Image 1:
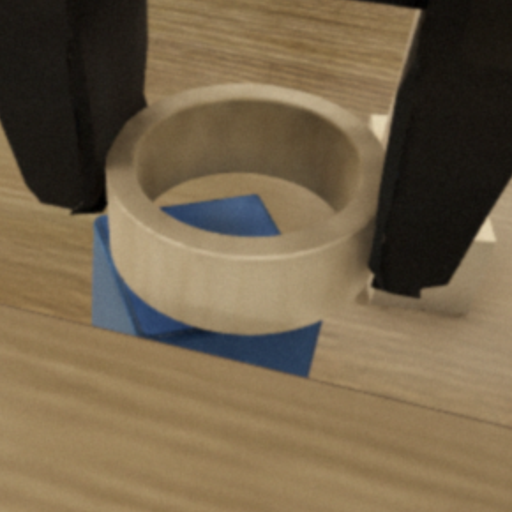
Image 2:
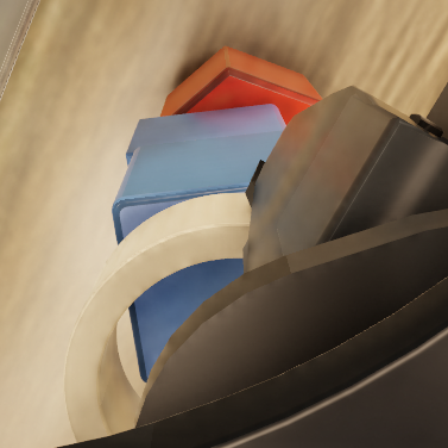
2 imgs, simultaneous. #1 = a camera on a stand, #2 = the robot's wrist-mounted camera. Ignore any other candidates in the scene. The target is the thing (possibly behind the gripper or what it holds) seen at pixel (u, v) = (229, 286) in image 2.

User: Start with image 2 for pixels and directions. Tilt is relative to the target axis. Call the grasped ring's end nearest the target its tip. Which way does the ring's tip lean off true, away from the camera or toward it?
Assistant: Away

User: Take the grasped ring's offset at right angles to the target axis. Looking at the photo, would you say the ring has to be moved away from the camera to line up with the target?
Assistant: No
